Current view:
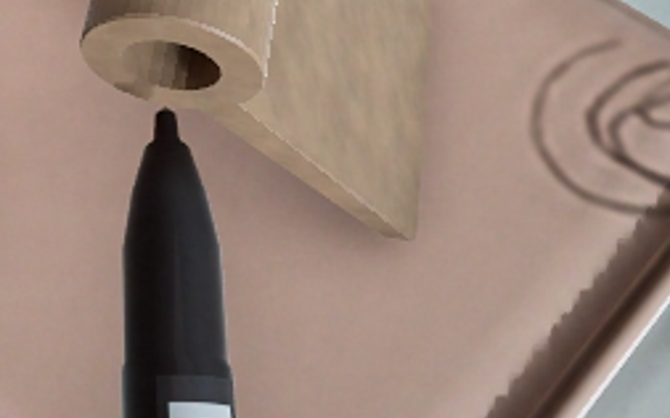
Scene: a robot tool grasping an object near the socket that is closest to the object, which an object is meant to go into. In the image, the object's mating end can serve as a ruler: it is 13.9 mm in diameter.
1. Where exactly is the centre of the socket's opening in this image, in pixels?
[170, 66]
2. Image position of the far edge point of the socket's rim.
[166, 88]
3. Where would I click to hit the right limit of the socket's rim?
[221, 76]
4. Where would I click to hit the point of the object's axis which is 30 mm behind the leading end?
[173, 310]
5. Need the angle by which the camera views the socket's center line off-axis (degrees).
63°
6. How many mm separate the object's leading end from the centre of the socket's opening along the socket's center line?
3 mm
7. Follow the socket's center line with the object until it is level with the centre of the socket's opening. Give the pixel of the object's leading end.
[168, 86]
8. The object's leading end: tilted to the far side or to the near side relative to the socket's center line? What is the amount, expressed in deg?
near side, 3°
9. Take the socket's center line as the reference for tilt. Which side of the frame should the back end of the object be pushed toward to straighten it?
Left
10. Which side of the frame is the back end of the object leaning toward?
Right
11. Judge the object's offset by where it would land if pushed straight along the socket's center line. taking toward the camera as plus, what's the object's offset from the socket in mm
-7 mm
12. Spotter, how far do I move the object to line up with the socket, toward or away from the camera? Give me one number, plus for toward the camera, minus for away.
+7 mm
